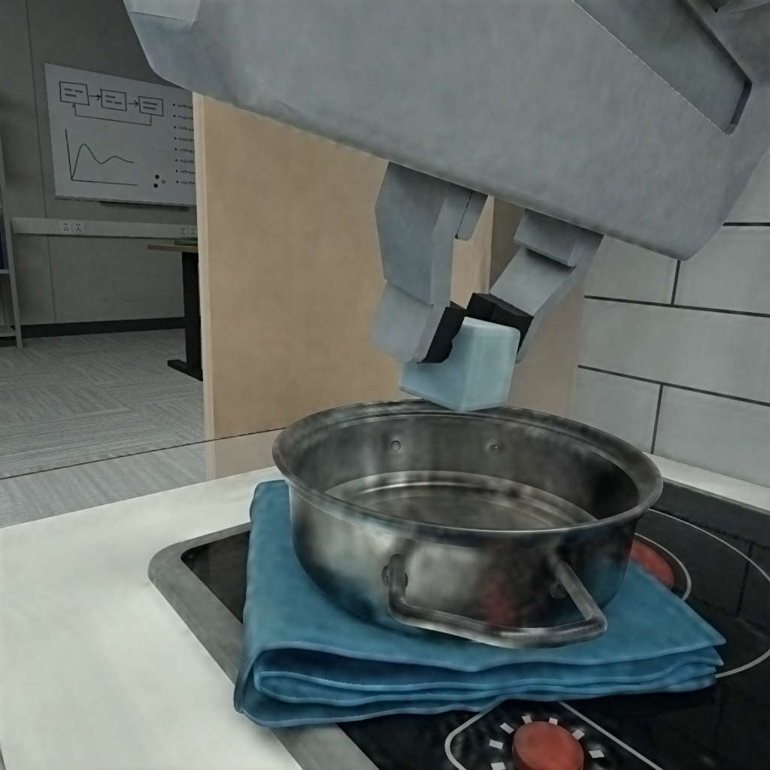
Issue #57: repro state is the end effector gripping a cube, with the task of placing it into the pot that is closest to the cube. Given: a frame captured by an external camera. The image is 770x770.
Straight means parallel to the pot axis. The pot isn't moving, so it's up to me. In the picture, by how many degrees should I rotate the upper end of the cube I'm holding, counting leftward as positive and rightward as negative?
7°
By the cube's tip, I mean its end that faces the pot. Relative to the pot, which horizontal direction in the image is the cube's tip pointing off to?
Left
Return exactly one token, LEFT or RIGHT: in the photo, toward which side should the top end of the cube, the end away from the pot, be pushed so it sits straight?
LEFT
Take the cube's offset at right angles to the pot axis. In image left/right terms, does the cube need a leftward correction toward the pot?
No
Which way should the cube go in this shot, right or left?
It should go right.
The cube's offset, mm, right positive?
-3 mm
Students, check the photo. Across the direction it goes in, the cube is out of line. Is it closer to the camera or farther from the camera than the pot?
Farther
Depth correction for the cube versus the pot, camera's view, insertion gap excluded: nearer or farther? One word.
nearer
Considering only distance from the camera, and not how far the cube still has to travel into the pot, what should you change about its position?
Move it closer to the camera
